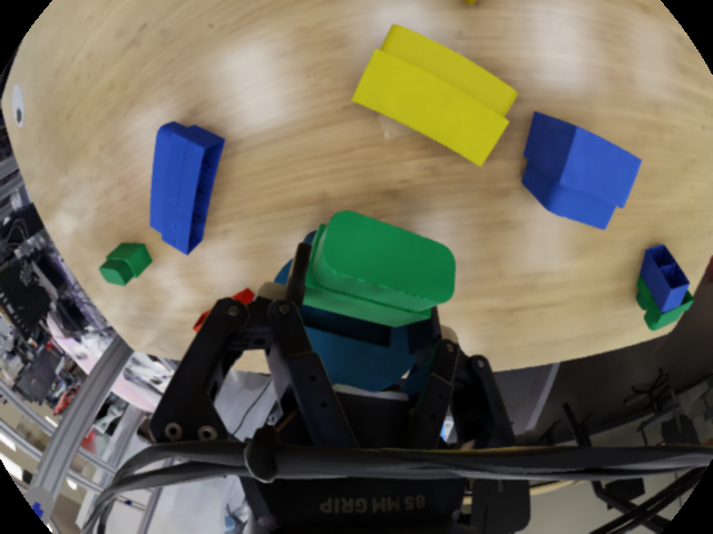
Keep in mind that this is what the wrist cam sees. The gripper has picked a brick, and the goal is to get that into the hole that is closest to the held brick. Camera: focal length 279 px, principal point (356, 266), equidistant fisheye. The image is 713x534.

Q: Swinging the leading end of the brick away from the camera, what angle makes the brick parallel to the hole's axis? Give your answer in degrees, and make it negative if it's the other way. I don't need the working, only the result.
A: -3.1

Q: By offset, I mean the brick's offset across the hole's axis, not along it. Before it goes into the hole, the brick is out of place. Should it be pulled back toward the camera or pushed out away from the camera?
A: Pulled back

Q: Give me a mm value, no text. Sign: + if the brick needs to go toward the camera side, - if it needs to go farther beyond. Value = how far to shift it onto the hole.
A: 5.4

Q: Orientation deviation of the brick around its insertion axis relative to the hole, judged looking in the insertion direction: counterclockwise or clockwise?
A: counterclockwise

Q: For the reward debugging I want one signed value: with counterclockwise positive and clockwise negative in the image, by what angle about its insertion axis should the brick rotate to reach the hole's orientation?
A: -3.7°
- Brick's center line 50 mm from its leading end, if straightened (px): (365, 249)

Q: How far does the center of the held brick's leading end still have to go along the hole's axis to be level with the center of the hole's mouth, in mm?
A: Can't tell exactly from this far: probably 22 to 42 mm. A closer look would settle it.
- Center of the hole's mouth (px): (348, 312)

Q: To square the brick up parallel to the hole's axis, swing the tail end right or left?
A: Left

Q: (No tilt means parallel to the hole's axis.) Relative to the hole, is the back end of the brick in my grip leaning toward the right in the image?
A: Yes
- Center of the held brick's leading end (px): (352, 290)
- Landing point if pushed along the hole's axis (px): (348, 304)
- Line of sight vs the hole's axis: 17.1 deg
